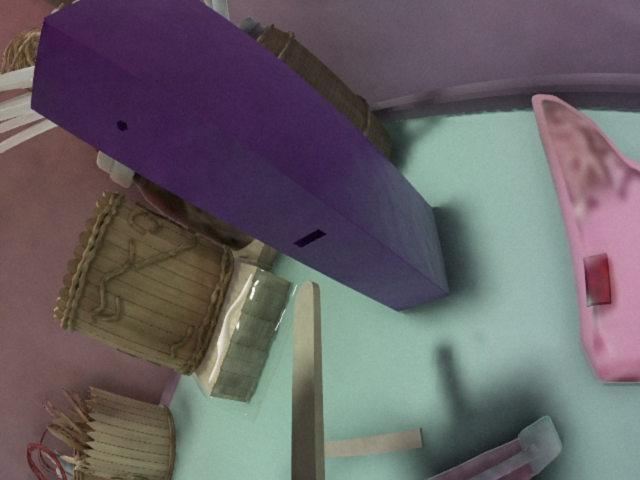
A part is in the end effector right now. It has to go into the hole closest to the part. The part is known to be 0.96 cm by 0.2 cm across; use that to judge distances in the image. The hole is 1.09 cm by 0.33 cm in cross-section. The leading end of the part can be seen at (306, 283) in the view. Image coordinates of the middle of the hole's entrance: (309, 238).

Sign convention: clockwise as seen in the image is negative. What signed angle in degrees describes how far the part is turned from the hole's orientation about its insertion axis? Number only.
12.8
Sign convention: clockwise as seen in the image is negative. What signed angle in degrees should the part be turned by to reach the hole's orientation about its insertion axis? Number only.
-12.8
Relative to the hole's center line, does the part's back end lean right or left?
Right
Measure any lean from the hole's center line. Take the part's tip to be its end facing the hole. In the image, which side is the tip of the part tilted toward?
Left
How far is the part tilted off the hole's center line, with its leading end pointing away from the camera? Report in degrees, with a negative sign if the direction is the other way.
8.9
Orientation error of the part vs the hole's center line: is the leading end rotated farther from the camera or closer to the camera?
Farther
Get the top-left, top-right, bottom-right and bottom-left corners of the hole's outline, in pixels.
(292, 243), (318, 229), (326, 234), (300, 247)
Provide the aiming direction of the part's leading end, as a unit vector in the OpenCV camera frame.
[-0.02, -0.73, 0.68]
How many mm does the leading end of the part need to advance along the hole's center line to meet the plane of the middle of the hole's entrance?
14 mm
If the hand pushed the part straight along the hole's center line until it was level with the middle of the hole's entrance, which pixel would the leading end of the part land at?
(310, 238)
